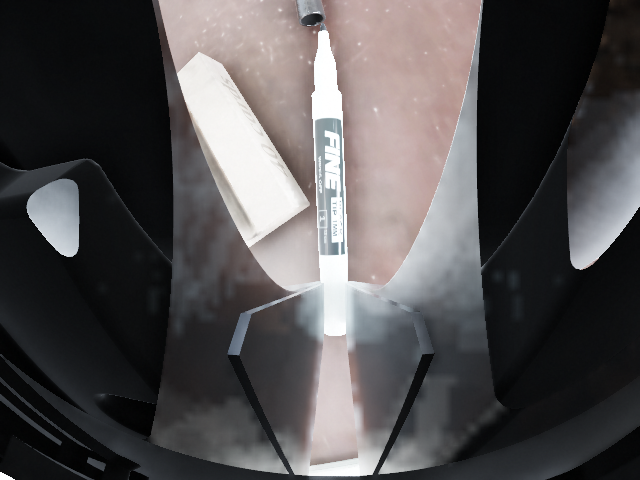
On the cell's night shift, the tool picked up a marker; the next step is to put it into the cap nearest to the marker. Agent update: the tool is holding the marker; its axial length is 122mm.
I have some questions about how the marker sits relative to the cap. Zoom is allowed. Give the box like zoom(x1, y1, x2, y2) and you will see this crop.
zoom(270, 0, 370, 100)
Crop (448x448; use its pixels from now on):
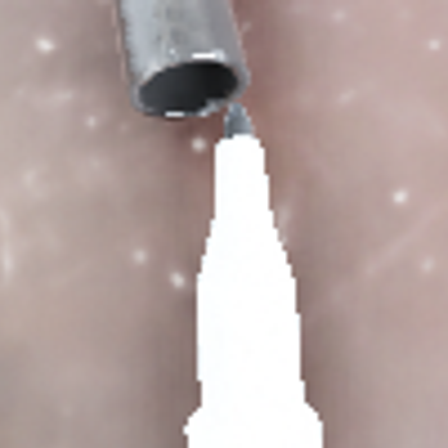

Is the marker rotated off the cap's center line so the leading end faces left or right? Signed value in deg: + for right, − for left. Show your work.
Leading end at [236, 102]
30 mm back along its center line: [251, 386]
If it were straight, that would be at [298, 389]
The difference has a component of 45.5 px left
At about 11.84 px/mm, that's 45.5 / 11.84 = 3.8 mm
Its tail end leans asin(3.8 / 30) = 7° that way, so its leading end points right
Final answer: 7

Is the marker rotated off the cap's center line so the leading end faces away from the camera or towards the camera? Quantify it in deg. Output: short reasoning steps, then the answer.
If it were straight, the marker would be seen about 59° from end-on
It's seen about 55° from end-on
Its tail end leans 59 - 55 = 4° towards the camera, so its leading end points away from the camera
Final answer: 4° away

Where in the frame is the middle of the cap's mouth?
[189, 89]

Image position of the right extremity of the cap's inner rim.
[238, 80]

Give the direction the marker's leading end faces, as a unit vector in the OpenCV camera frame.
[-0.04, -1.00, -0.05]

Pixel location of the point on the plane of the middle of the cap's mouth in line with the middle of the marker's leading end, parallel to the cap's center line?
[231, 83]

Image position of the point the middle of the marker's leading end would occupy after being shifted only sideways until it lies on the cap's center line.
[193, 109]

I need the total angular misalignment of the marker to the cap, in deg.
9
